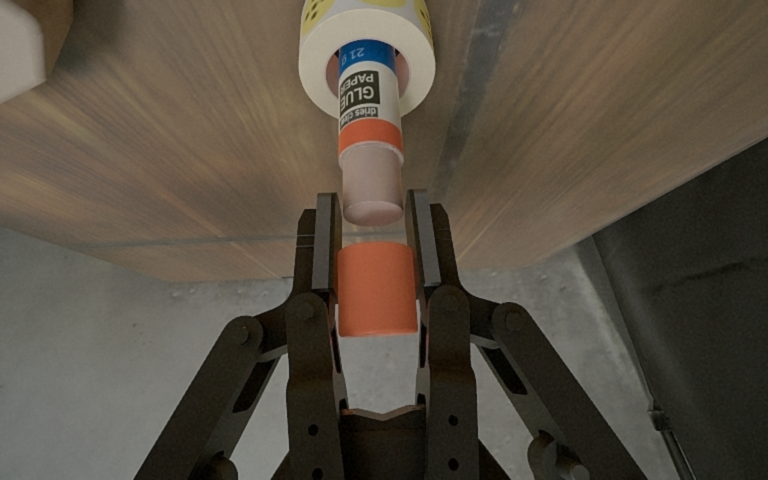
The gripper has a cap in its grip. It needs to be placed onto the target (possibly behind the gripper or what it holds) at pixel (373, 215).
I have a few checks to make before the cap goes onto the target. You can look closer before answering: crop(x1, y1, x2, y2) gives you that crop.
crop(250, 130, 510, 390)
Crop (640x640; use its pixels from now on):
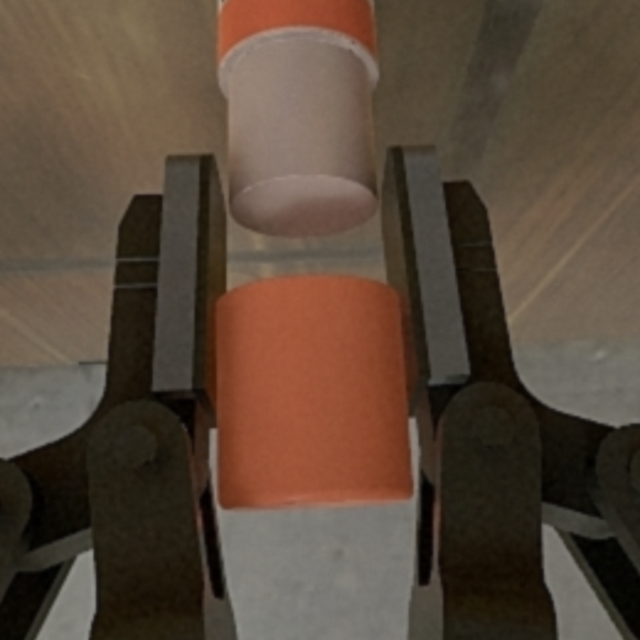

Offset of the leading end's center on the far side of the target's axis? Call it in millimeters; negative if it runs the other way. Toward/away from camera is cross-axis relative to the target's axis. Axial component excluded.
-3

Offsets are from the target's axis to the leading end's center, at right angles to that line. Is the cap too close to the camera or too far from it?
Too close

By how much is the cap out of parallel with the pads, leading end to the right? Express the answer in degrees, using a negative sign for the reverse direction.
0
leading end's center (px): [308, 303]
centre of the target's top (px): [304, 210]
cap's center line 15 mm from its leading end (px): [312, 405]
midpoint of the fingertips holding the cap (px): [304, 215]
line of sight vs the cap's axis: 73 deg
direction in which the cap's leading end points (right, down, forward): [-0.05, -0.94, 0.32]
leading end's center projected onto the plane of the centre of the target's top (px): [303, 202]
